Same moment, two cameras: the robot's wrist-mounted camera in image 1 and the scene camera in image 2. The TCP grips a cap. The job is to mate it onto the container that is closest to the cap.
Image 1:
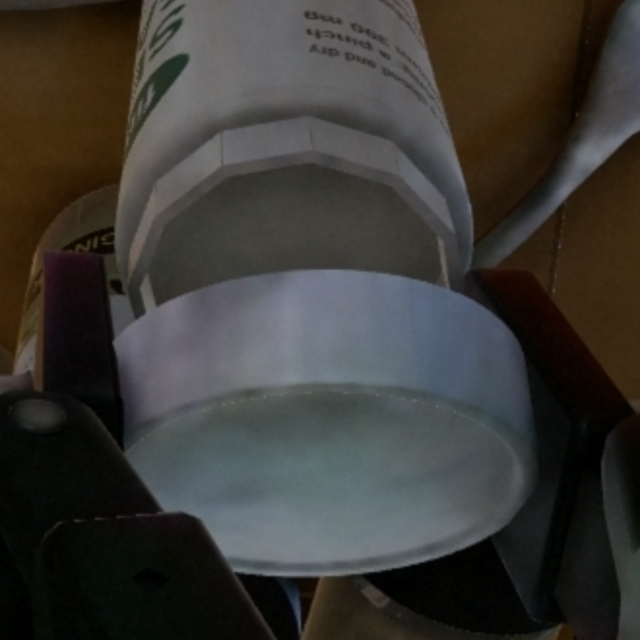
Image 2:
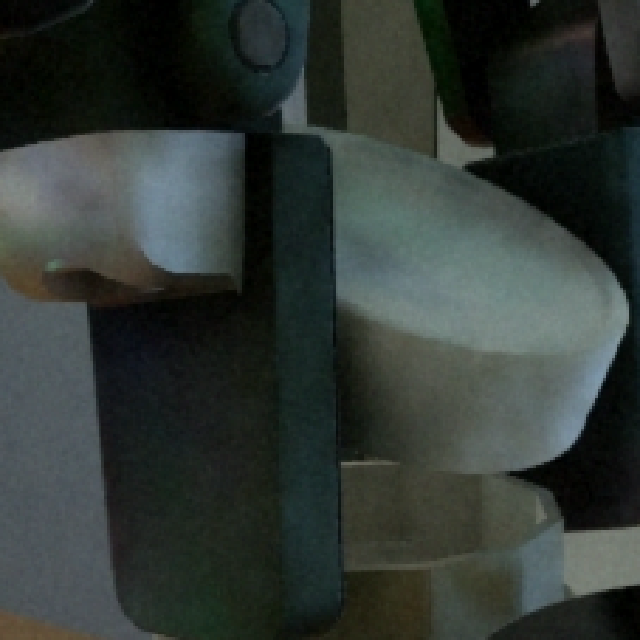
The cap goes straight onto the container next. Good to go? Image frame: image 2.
Not yet. Swing the cap's rear end 20° to the left and 15° further from the camera, pivoting on its leading end. Then guide it straight on.
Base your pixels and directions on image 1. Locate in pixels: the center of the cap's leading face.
[305, 383]
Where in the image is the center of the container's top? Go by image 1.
[295, 298]
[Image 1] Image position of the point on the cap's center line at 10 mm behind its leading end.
[312, 474]
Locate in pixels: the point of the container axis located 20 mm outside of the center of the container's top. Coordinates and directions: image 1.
[306, 408]
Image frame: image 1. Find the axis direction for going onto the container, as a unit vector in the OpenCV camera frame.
[0.12, -0.50, 0.86]
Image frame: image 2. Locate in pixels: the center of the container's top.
[366, 510]
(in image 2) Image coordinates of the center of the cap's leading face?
[363, 343]
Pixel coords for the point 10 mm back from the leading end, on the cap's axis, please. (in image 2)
[400, 246]
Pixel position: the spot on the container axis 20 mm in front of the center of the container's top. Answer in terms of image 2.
[359, 294]
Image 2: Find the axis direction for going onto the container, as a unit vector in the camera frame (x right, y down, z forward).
[0.03, 0.97, 0.24]
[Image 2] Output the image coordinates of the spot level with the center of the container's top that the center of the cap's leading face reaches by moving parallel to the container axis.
[368, 510]
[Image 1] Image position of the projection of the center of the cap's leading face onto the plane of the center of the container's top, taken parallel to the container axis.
[296, 300]
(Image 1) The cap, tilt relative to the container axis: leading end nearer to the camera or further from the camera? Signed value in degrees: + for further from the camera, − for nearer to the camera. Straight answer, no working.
-25
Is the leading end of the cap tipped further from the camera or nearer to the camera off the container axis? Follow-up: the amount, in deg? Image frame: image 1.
Nearer, 25°
